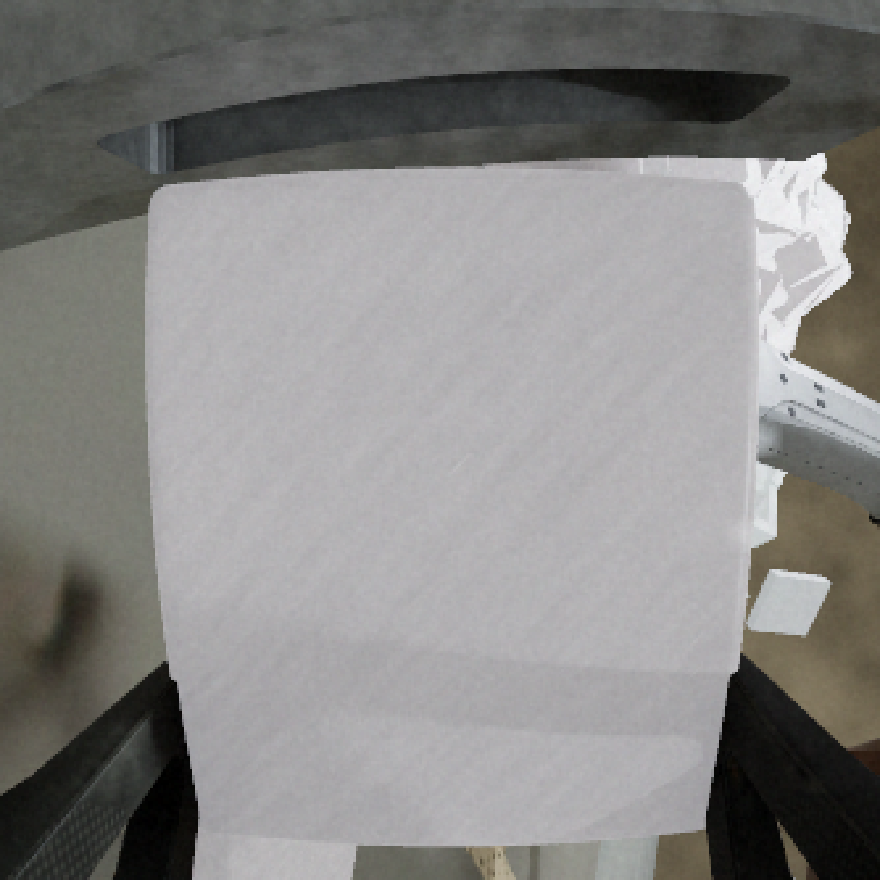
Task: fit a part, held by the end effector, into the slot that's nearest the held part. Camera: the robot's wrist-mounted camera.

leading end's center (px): (451, 181)
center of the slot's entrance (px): (447, 105)
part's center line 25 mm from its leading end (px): (452, 356)
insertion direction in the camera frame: [-0.10, -0.98, -0.18]
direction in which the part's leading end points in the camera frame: [0.00, -0.99, -0.12]
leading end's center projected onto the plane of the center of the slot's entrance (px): (446, 129)
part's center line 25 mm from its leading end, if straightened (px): (469, 355)
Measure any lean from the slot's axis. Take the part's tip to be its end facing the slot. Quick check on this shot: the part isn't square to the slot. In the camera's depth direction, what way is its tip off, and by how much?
Away from the camera, 4°
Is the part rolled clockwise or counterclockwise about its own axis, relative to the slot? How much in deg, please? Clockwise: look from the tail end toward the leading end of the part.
0 degrees
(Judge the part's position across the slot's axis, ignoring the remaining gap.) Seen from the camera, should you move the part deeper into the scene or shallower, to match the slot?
Shallower
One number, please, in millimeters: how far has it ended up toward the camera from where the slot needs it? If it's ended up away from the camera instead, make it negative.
-10.2 mm
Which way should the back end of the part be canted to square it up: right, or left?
It should be canted right.
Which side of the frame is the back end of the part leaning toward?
Left
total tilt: 6 degrees
